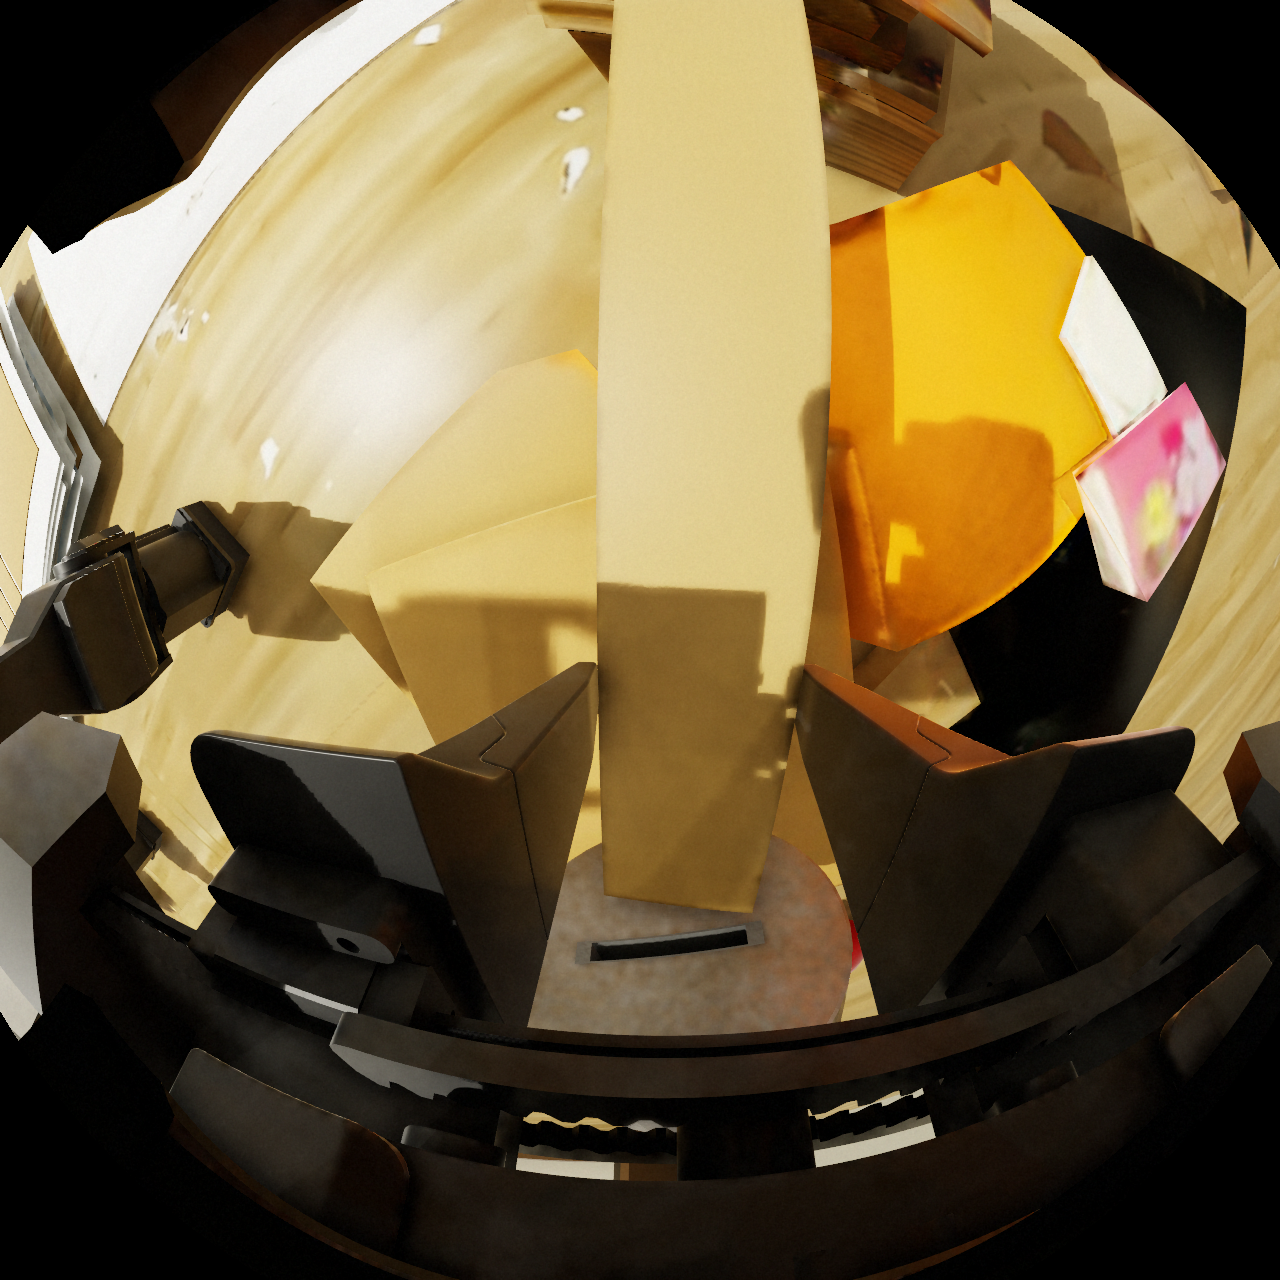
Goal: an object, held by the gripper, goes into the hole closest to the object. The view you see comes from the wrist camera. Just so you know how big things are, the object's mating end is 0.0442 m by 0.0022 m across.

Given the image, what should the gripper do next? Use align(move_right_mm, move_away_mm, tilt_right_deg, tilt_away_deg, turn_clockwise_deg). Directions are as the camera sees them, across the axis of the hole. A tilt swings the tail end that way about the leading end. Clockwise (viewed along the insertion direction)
align(-7.2, -4.2, -15, 1, -10)

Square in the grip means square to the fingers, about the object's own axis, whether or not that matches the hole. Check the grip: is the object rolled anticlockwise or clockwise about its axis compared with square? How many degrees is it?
10° clockwise

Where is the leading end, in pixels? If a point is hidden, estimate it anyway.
(677, 904)

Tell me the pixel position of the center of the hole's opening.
(667, 945)

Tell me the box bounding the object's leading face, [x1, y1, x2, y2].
[603, 889, 751, 916]

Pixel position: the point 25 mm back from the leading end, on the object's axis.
(684, 847)

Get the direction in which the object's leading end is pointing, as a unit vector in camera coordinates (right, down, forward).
[-0.02, 0.92, 0.38]

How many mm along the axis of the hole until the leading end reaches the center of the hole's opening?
14.0 mm

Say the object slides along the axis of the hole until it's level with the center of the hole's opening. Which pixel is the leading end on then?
(685, 928)

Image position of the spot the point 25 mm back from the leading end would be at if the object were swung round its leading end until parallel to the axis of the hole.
(660, 852)

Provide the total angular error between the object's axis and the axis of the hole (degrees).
15
